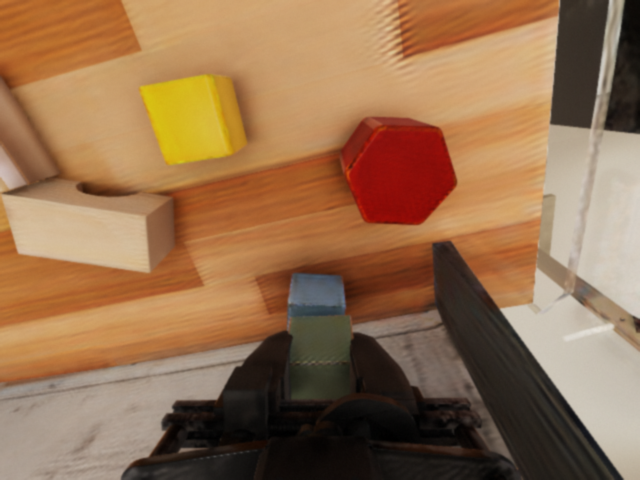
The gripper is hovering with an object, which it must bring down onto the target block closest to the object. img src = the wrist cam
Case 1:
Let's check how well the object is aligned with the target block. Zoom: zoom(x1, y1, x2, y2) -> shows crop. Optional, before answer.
zoom(260, 270, 390, 400)
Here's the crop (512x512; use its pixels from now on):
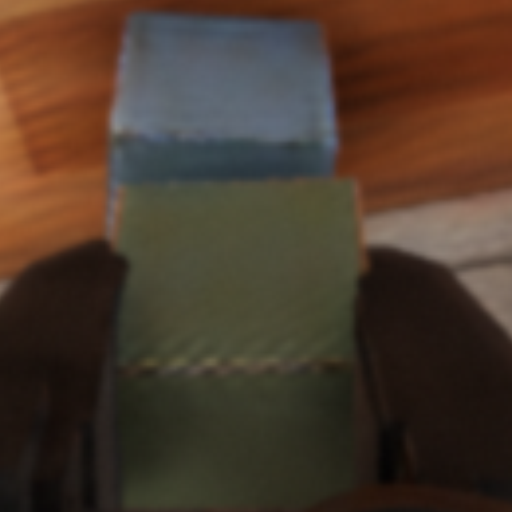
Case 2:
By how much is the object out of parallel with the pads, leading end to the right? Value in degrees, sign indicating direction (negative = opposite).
0.8
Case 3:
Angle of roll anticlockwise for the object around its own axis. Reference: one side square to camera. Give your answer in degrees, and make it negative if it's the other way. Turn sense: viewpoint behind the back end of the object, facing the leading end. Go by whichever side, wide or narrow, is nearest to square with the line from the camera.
3.6
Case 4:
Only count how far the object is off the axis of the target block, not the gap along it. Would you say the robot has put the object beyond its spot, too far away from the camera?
Yes
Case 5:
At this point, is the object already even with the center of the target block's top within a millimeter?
no
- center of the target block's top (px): (216, 227)
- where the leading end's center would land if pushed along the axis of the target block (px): (243, 239)
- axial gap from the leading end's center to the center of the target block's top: 5.3 mm
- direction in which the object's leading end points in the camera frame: [0.02, -0.43, 0.90]
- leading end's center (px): (243, 268)
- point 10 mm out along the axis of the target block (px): (215, 282)
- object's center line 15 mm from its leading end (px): (241, 359)
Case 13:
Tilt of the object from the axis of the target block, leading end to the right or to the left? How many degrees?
0.5° right
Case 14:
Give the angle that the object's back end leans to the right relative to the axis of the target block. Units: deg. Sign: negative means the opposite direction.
-0.5
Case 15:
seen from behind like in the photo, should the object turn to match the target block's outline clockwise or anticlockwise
clockwise
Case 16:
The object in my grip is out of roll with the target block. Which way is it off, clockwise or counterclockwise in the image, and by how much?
Counterclockwise, by 6.5°.
